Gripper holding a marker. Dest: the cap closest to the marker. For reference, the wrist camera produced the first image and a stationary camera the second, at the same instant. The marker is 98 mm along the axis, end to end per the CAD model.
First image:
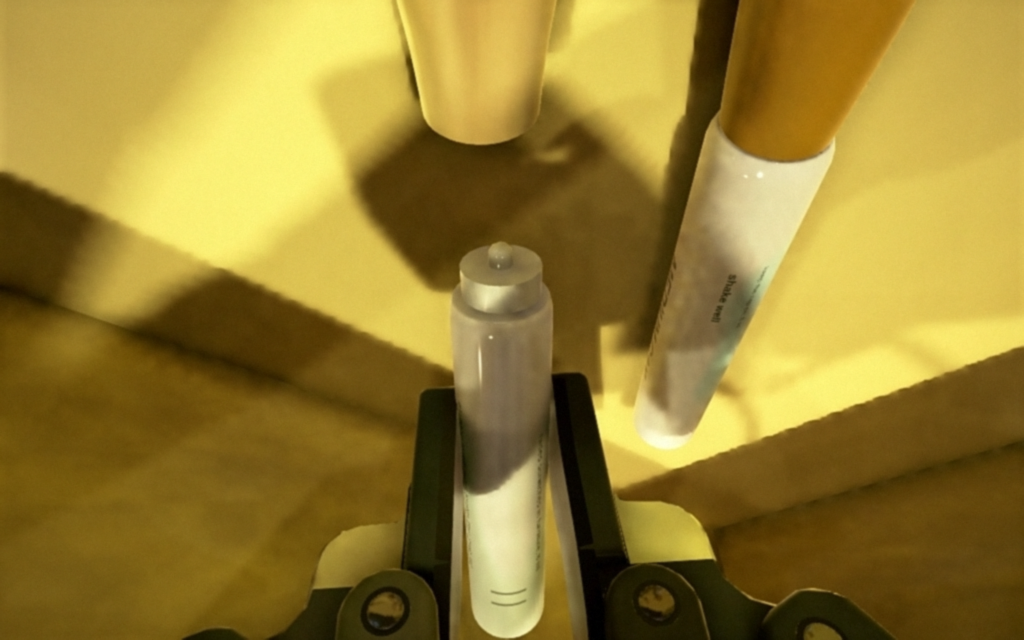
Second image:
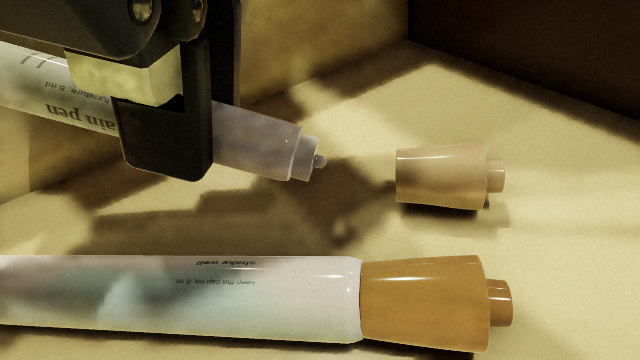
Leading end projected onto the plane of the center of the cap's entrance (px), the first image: x=499, y=135
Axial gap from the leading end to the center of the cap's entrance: 19 mm
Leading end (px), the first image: x=500, y=243

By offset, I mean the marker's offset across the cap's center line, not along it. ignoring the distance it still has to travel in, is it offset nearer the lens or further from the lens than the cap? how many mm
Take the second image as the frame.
nearer the lens, 5 mm
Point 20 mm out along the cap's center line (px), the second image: x=325, y=174

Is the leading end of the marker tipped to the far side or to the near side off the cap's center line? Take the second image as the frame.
Far side

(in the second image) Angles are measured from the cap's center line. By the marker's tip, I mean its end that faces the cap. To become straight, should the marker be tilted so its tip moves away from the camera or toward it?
It should be tilted so its tip moves toward the camera.
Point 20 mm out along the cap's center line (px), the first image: x=485, y=222
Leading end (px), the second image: x=326, y=163
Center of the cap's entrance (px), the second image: x=396, y=175
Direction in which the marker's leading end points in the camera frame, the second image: [0.96, 0.27, -0.03]
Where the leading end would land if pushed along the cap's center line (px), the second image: x=395, y=163
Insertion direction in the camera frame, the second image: [0.97, 0.01, -0.24]

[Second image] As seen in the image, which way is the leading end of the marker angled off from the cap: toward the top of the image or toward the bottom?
bottom

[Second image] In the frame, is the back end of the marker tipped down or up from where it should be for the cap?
up
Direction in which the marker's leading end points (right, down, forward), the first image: [-0.01, -0.81, -0.58]
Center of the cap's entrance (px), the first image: x=481, y=108
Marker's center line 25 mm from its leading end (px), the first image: x=503, y=373
